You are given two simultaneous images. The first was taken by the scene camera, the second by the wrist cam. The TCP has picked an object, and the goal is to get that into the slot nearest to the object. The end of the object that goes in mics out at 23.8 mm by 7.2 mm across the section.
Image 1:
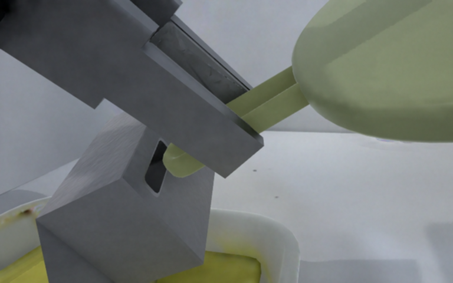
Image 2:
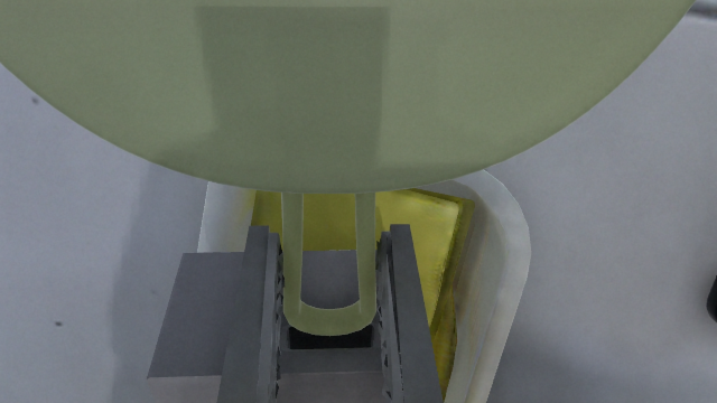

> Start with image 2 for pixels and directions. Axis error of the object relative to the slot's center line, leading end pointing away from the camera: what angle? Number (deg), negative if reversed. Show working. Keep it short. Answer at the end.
If it were straight, the object would be seen about 38° from end-on
It's seen about 33° from end-on
Its rear end leans 38 - 33 = 5° toward the camera, so its leading end points away from the camera
Answer: 5

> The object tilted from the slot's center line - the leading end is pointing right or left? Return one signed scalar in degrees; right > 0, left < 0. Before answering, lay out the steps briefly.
Leading end at x=330, y=326
50 mm back along its center line: x=328, y=191
If it were straight, that would be at x=331, y=177
The difference has a component of 2.8 px left
At about 4.84 px/mm, that's 2.8 / 4.84 = 0.6 mm
Its rear end leans asin(0.6 / 50) = 1° that way, so its leading end points right
Answer: 1

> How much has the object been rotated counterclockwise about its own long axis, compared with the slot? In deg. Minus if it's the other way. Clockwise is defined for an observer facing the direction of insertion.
-1
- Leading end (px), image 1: x=168, y=161
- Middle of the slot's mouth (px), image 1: x=159, y=164
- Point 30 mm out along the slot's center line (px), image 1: x=231, y=131
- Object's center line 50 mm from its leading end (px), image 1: x=292, y=87
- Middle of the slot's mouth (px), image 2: x=331, y=336
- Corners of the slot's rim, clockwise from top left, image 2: x=286, y=326, x=374, y=323, x=376, y=347, x=285, y=349
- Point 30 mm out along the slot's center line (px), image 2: x=331, y=259
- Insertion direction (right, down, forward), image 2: [-0.04, 0.78, 0.63]
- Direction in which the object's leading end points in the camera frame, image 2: [-0.03, 0.72, 0.69]
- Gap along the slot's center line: 3.9 mm
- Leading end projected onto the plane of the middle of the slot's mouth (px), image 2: x=330, y=335
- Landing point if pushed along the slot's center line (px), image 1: x=159, y=165

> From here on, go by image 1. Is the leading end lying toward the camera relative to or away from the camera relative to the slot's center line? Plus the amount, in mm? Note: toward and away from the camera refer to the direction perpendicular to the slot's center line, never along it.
Away, 0.2 mm
